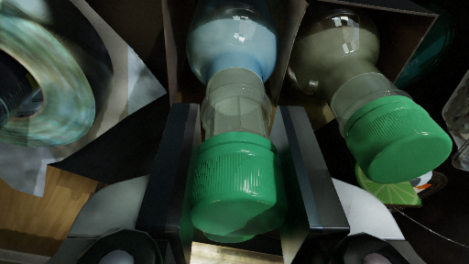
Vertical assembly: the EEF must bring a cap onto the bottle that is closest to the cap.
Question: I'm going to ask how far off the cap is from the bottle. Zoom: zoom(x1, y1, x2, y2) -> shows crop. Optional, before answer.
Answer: zoom(160, 80, 320, 240)
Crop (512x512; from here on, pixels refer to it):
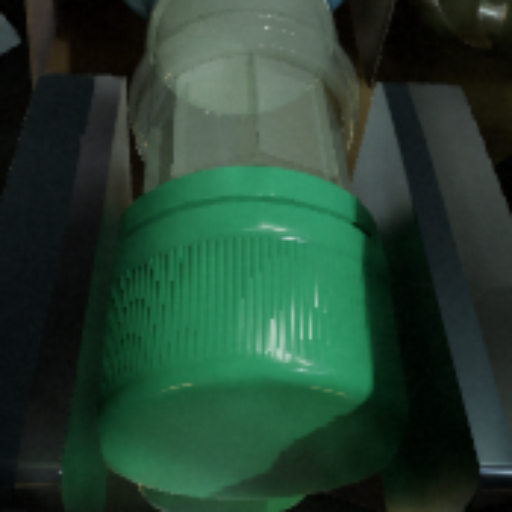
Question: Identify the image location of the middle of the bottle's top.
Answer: (250, 230)
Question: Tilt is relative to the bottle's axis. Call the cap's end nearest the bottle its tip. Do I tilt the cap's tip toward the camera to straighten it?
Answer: No.
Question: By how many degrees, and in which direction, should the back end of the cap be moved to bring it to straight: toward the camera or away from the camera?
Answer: 3.5°, toward the camera
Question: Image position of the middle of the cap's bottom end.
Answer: (245, 254)
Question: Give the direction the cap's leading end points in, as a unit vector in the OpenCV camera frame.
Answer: [-0.01, -0.74, 0.67]
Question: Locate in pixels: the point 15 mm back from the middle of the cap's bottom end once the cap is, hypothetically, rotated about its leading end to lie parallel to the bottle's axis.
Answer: (251, 402)
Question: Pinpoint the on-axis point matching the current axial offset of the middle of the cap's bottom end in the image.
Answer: (251, 251)
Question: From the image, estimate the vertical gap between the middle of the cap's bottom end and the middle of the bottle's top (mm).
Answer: 3 mm
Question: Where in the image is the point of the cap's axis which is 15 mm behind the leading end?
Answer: (248, 408)
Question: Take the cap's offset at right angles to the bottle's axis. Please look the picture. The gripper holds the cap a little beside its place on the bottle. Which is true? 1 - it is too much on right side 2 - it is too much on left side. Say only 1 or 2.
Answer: 2
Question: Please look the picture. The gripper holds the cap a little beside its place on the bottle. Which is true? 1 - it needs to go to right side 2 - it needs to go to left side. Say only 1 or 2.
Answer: 1
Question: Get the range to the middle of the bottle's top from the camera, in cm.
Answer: 7.1 cm
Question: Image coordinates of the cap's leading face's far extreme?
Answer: (249, 322)
